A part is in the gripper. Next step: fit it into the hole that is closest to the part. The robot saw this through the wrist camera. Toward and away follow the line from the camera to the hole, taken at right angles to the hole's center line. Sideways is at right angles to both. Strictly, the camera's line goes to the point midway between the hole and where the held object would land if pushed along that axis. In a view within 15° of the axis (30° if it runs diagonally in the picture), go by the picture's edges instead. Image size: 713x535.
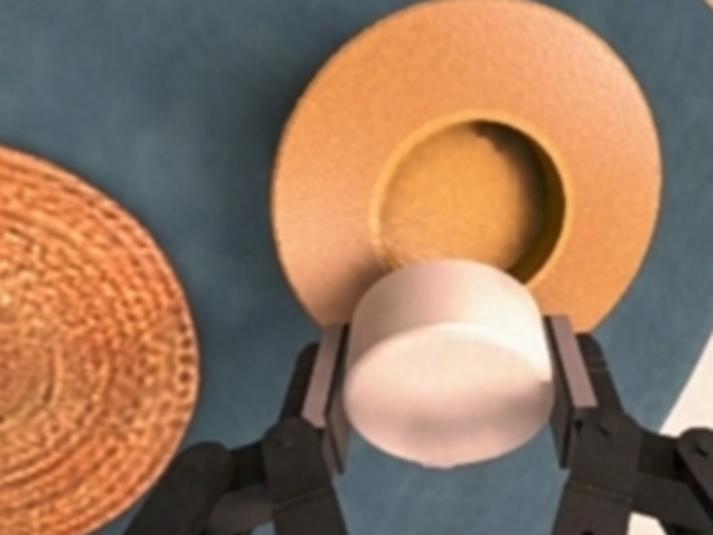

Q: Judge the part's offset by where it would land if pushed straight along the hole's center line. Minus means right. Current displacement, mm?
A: 22.2 mm

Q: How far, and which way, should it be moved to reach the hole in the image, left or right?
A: 22.2 mm right

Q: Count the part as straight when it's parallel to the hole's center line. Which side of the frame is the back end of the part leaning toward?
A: Left

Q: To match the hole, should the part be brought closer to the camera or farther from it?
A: Closer

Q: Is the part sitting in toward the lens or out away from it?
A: out

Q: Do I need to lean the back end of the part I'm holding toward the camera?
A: Yes.

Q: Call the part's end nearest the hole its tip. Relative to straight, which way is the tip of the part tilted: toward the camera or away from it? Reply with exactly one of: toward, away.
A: toward

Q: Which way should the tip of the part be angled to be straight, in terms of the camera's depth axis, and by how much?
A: Away from the camera, 11°
